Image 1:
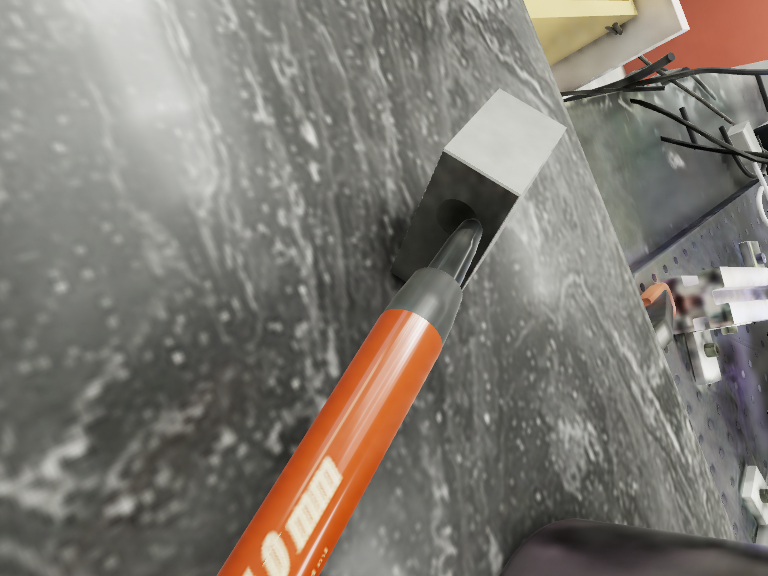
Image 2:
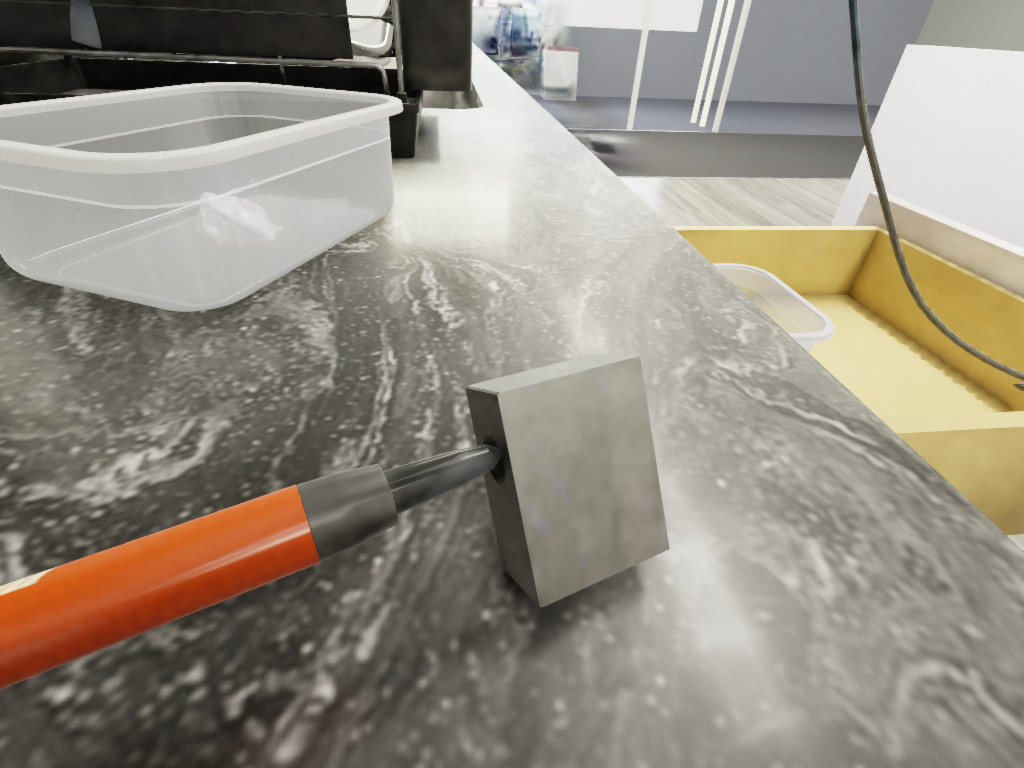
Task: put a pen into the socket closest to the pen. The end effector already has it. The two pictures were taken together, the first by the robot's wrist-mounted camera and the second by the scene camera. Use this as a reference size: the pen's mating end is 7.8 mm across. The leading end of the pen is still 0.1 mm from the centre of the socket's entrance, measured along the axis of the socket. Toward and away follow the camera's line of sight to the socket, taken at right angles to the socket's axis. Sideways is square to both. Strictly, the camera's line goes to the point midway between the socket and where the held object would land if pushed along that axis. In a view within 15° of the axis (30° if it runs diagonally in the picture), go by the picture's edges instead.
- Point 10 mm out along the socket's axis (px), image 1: (438, 243)
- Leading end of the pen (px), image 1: (475, 221)
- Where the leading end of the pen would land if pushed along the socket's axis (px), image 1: (475, 221)
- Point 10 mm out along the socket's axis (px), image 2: (448, 474)
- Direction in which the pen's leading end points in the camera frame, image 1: [0.44, -0.66, 0.61]
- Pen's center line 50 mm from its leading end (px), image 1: (378, 387)
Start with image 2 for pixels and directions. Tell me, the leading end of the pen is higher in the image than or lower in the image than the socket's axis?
Higher
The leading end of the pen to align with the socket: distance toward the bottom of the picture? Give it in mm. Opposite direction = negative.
1
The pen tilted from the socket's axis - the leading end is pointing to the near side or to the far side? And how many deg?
Far side, 3 degrees
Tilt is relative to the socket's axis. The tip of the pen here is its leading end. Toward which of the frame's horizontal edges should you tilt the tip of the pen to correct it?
Toward the bottom edge
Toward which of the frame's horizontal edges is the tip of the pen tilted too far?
Toward the top edge
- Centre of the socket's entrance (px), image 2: (494, 459)
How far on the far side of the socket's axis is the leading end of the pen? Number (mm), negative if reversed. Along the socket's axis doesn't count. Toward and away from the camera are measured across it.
-5
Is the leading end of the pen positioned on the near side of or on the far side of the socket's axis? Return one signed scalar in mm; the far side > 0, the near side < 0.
-5
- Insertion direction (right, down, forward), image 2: [0.90, -0.23, 0.38]
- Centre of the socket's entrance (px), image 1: (456, 219)
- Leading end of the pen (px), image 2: (499, 452)
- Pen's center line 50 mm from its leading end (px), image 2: (218, 556)
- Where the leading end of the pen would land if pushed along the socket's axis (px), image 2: (499, 452)
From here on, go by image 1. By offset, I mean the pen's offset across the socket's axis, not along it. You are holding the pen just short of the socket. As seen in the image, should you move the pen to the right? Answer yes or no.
No
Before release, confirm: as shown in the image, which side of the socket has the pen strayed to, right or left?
Right
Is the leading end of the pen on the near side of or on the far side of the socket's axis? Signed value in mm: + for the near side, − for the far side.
3
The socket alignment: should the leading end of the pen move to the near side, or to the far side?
Far side
